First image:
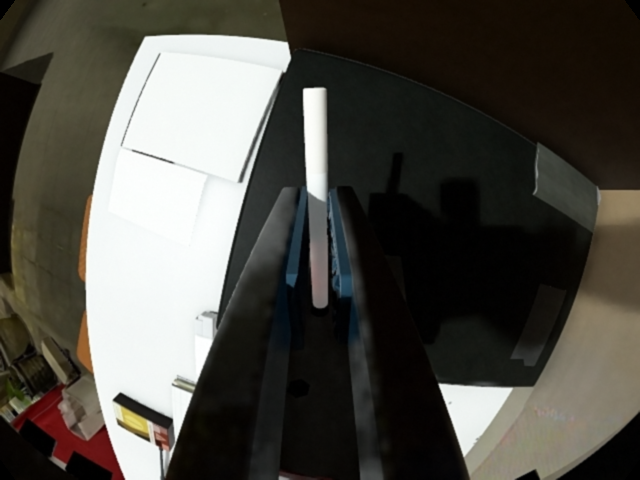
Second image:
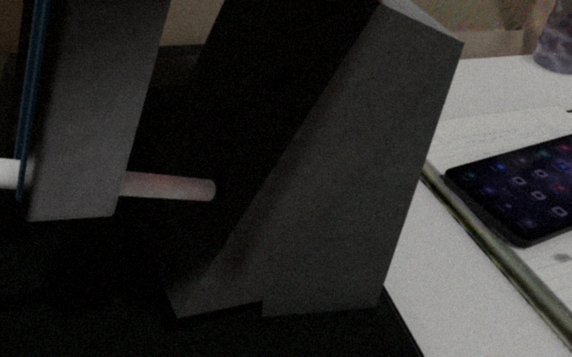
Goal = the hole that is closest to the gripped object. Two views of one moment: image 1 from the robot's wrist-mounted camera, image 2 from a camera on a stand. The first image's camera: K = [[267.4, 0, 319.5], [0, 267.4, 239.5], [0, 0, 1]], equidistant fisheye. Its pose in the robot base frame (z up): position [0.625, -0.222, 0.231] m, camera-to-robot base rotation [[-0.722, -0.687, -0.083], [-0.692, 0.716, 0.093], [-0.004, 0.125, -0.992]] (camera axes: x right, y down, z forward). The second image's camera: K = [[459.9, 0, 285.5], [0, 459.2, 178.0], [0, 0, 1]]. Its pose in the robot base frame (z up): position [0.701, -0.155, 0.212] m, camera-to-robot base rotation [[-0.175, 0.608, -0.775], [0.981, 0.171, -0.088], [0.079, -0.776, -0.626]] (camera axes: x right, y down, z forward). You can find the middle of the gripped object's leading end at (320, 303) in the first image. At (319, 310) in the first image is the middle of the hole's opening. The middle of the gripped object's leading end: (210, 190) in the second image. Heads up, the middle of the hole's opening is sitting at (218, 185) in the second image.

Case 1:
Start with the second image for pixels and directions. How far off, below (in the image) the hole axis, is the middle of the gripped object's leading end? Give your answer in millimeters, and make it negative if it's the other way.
+1.6
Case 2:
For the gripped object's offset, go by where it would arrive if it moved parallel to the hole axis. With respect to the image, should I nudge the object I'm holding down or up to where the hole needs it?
up
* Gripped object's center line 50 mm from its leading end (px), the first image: (317, 203)
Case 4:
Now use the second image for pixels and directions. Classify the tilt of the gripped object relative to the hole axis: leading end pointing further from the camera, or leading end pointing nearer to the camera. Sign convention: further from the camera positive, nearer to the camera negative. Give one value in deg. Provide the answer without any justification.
+3
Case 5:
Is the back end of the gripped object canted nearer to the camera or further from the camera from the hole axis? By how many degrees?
Nearer, 3 degrees
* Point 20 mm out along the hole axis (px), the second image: (161, 184)
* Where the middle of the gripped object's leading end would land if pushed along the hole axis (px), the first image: (320, 306)
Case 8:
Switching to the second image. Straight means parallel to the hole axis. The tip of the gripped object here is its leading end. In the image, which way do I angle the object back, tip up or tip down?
Tip up
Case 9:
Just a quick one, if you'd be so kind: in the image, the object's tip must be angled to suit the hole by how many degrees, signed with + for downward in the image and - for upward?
-4°
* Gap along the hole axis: 2.3 mm
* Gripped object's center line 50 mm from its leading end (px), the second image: (39, 176)
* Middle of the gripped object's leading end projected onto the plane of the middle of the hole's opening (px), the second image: (216, 190)
